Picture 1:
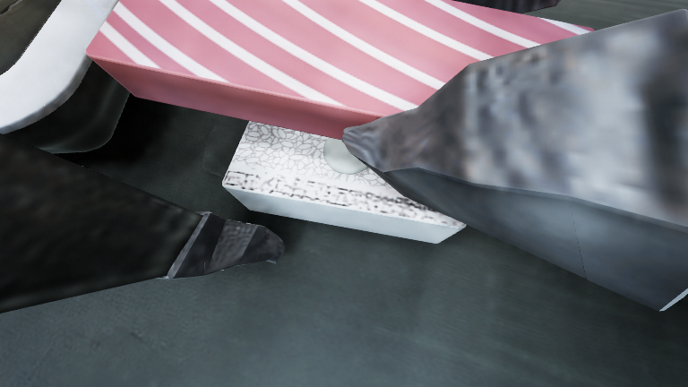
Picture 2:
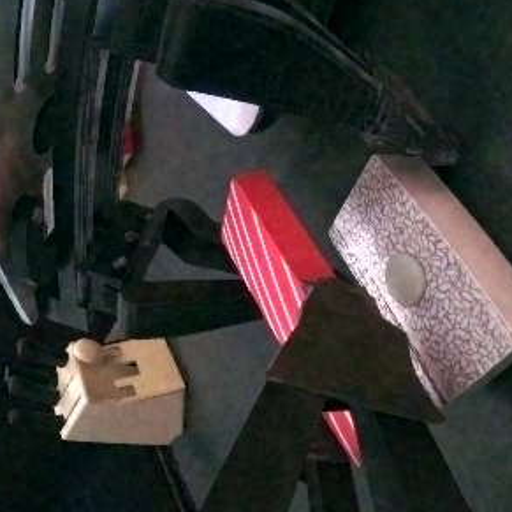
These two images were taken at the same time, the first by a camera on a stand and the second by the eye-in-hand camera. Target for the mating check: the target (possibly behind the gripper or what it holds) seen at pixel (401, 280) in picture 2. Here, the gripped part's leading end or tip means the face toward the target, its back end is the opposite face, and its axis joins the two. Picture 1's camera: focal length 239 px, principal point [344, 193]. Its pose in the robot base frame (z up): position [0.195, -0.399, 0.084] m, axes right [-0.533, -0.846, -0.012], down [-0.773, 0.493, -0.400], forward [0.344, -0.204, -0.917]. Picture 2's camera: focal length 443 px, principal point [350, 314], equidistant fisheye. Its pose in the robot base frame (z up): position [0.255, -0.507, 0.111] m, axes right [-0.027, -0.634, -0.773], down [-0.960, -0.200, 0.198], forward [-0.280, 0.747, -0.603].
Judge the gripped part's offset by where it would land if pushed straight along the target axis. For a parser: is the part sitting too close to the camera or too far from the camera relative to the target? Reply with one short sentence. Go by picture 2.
It is too far from the camera.
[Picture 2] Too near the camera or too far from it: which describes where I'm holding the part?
Too far from it.
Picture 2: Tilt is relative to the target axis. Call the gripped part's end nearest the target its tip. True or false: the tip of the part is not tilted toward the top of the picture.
False
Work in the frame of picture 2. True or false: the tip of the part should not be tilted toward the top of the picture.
True
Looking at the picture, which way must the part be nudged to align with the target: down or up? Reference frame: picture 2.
Up
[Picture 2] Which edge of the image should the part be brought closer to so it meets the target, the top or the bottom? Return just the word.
top
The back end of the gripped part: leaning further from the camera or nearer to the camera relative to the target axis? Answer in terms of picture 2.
Further
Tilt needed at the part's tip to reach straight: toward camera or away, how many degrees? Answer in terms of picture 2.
Away, 4°
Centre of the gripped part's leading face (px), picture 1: [349, 83]
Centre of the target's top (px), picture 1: [349, 148]
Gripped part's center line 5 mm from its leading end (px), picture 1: [351, 62]
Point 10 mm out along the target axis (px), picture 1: [349, 126]
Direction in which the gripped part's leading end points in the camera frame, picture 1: [-0.03, 0.27, 0.96]
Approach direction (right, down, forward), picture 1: [0.01, 0.40, 0.92]
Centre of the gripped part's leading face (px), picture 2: [322, 304]
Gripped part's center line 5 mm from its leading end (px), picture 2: [305, 311]
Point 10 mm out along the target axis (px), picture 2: [375, 285]
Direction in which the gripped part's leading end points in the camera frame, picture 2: [0.78, -0.32, 0.53]
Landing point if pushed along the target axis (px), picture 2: [397, 287]
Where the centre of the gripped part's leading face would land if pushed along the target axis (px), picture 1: [348, 156]
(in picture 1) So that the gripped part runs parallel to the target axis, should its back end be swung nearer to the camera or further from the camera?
Further
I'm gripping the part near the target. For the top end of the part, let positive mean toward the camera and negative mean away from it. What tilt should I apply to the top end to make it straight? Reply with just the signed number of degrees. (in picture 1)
-8
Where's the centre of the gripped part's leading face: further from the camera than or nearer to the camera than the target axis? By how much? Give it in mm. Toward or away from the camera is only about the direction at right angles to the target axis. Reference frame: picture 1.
Nearer, 3 mm
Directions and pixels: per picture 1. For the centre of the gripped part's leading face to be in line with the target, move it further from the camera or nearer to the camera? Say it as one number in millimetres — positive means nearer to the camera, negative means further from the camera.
-3
